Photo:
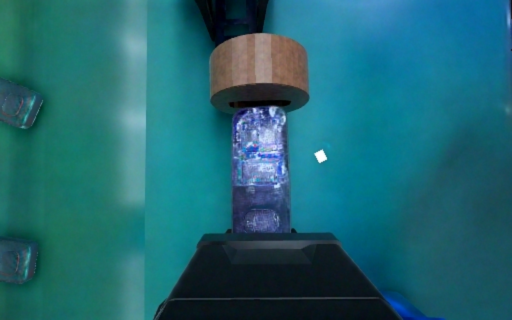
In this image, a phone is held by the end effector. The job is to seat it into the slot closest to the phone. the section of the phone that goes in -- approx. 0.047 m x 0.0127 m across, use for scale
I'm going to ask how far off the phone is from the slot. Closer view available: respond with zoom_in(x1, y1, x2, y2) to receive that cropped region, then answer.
zoom_in(110, 40, 330, 260)
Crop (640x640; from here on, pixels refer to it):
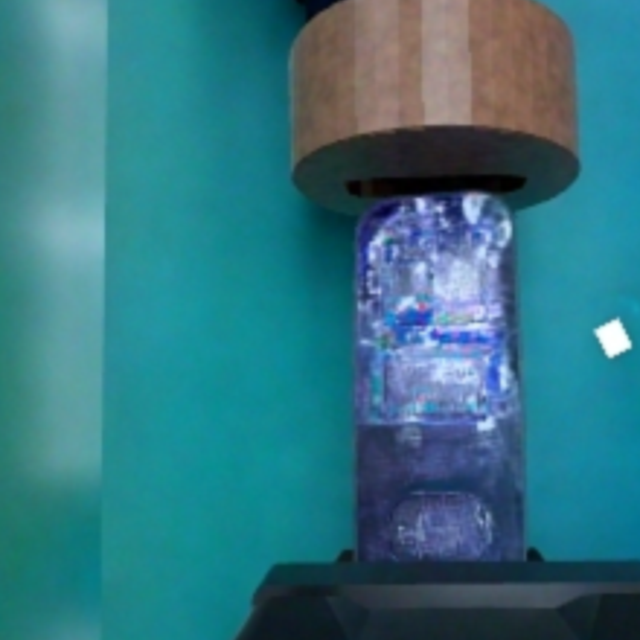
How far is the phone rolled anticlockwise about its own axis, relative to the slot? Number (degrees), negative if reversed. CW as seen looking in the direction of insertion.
8
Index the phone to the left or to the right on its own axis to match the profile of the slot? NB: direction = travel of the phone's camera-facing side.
Right
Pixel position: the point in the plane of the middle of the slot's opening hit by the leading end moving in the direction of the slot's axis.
(434, 188)
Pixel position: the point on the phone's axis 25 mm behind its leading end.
(436, 280)
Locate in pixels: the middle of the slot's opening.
(435, 186)
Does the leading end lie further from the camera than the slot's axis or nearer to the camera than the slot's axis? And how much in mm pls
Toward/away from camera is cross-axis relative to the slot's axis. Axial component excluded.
Unclear from this view: probably between 4.0 mm nearer and 8.0 mm further. I'd look again from closer, or from another side.
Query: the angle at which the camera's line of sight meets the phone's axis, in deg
68
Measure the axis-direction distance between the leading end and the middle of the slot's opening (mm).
2.8
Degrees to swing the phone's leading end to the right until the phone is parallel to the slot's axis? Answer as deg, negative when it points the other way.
0
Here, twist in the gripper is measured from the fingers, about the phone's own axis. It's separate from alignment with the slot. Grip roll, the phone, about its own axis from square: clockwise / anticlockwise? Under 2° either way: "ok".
Anticlockwise
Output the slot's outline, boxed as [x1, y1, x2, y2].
[345, 174, 526, 197]
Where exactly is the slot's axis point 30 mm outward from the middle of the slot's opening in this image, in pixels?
(437, 288)
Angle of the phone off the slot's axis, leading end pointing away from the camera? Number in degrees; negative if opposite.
6
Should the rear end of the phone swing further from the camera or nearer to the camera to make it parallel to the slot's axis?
Further
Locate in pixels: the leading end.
(434, 198)
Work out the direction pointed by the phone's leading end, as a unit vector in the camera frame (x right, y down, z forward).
[-0.01, -0.99, 0.14]
